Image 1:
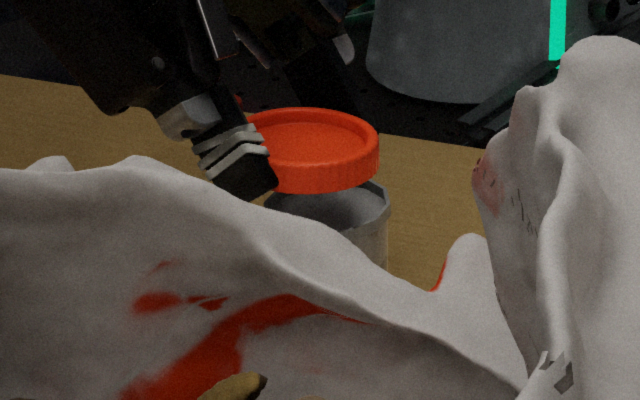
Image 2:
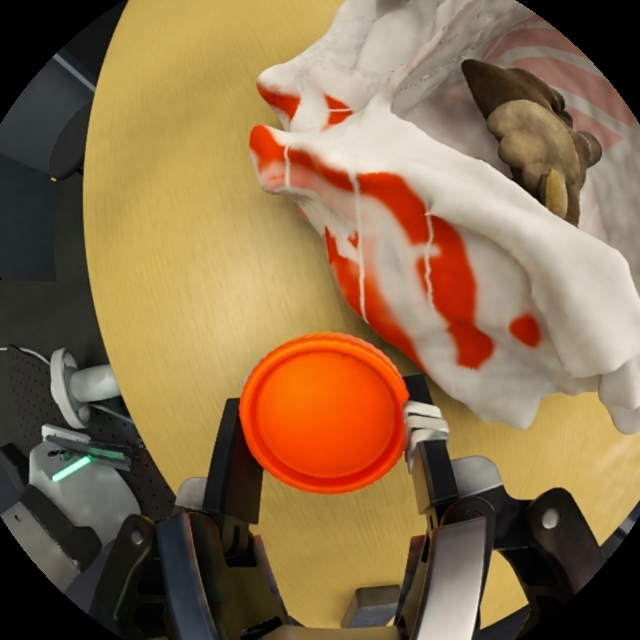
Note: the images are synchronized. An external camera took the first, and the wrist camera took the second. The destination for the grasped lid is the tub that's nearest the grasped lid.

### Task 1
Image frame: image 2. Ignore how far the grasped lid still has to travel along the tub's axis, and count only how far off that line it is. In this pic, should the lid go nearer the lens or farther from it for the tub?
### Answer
Farther
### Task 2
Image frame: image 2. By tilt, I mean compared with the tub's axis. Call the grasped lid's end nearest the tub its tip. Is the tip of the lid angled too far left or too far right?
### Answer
Too far right
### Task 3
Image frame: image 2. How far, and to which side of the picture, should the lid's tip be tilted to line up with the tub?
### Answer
6.8° to the left
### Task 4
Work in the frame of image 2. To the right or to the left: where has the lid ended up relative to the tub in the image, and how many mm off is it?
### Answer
To the right, 12 mm
